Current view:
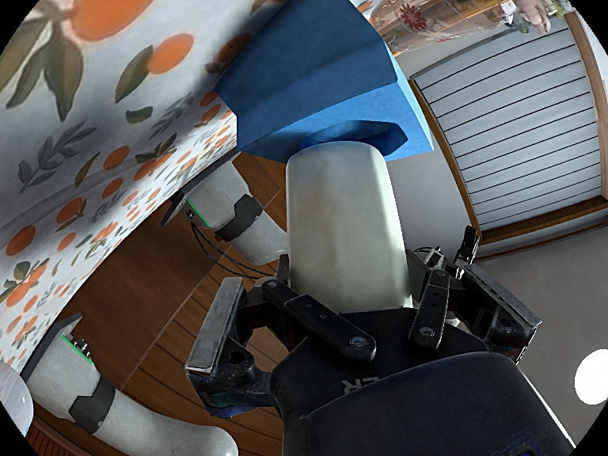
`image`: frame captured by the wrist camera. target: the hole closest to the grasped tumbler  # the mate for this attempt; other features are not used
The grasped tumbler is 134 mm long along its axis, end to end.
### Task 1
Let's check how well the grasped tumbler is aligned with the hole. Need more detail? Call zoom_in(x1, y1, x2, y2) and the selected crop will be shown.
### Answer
zoom_in(150, 100, 470, 420)
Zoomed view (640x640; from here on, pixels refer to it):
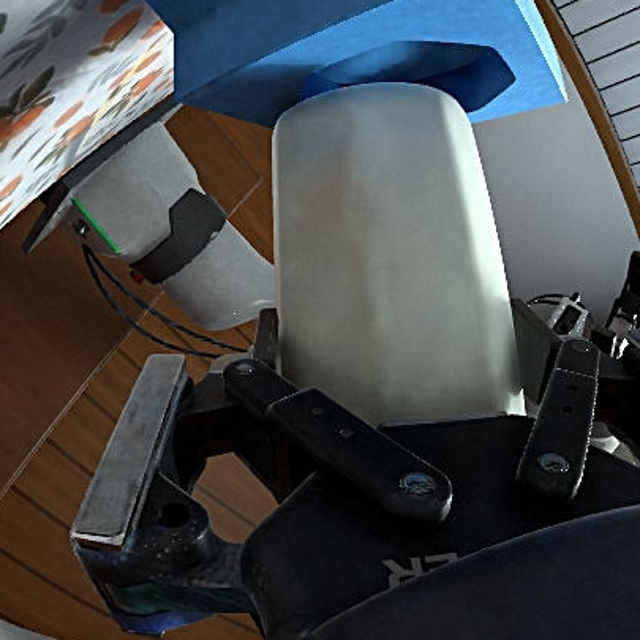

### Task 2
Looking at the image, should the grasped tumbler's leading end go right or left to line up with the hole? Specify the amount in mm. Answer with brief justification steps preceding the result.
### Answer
Leading end at x=366, y=117, hole at x=406, y=92
Gap along the axis ≈ 2.6 mm
Pushed straight in, it lands at x=365, y=111
Its miss has a component of 43.1 px left
Scale that way ≈ 2.96 px/mm
Offset = 43.1 / 2.96 = 14.6 mm
Final answer: 14.6 mm right

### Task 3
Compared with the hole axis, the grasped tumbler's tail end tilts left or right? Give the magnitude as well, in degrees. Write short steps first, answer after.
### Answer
Leading end at x=366, y=117
50 mm back along its center line: x=385, y=261
If it were straight, that would be at x=383, y=261
The difference has a component of 1.3 px right
At about 3.0 px/mm, that's 1.3 / 3.0 = 0.4 mm
Its tail end leans asin(0.4 / 50) = 0° that way
Final answer: 0°

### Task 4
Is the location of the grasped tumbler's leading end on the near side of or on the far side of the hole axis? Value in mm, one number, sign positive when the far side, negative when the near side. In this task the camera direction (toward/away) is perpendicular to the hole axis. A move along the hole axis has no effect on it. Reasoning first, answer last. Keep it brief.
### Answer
Leading end at x=366, y=117, hole at x=406, y=92
Gap along the axis ≈ 2.6 mm
Pushed straight in, it lands at x=365, y=111
Its miss has a component of 12.6 px to the far side
Scale that way ≈ 1.07 px/mm
Offset = 12.6 / 1.07 = 11.8 mm
Final answer: 11.8

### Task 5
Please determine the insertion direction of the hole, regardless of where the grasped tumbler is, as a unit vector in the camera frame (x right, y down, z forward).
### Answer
[-0.09, -0.99, 0.07]

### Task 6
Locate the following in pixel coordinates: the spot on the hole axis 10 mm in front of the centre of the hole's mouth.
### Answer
x=411, y=121
